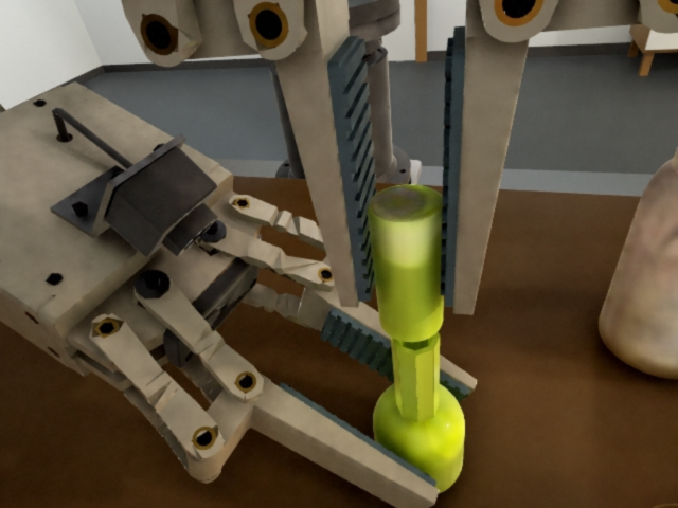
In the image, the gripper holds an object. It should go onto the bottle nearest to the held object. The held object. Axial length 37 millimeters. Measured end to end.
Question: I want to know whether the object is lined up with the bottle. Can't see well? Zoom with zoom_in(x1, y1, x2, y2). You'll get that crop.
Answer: zoom_in(290, 160, 510, 380)
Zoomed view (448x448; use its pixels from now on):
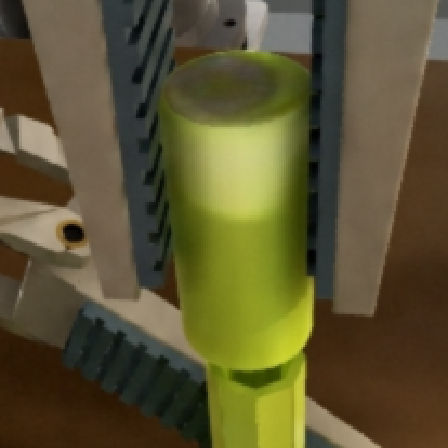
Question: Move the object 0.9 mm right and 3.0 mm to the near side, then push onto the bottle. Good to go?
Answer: Yes. It's already straight, so go ahead.
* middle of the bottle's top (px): (254, 357)
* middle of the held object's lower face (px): (246, 325)
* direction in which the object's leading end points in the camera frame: [0.13, 0.78, 0.61]
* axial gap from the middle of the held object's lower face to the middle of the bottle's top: 2.9 mm
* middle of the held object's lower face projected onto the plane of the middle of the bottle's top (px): (247, 340)
